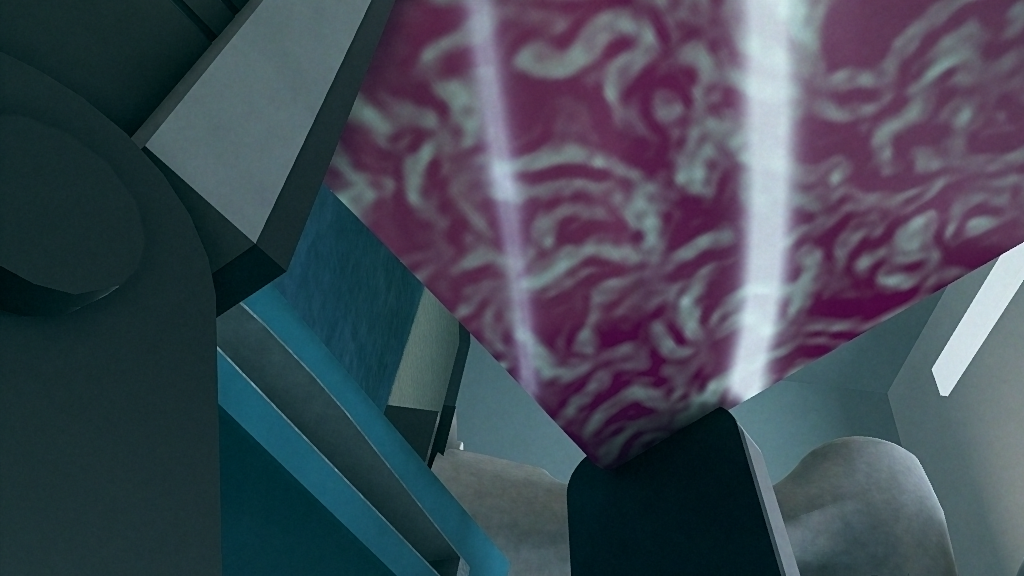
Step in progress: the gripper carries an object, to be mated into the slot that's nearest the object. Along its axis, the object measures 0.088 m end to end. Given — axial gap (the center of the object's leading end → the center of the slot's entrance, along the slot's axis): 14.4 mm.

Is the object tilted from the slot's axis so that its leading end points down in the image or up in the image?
Down
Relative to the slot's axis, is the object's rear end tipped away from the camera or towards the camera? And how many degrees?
Away, 7°
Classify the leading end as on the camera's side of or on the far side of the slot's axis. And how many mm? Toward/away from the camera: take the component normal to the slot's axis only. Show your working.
Leading end at [461, 324], slot at [310, 406]
Gap along the axis ≈ 14.4 mm
Pushed straight in, it lands at [344, 353]
Its miss has a component of 44.7 px away from the camera
Scale that way ≈ 6.16 px/mm
Offset = 44.7 / 6.16 = 7.3 mm
=> Far side, 7.3 mm
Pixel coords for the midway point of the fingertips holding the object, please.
[502, 298]
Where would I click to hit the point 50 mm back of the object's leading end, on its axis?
[938, 12]
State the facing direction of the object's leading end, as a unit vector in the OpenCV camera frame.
[-0.81, 0.53, 0.25]
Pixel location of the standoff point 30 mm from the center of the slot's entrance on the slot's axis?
[597, 344]
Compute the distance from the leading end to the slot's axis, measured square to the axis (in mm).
8.6 mm
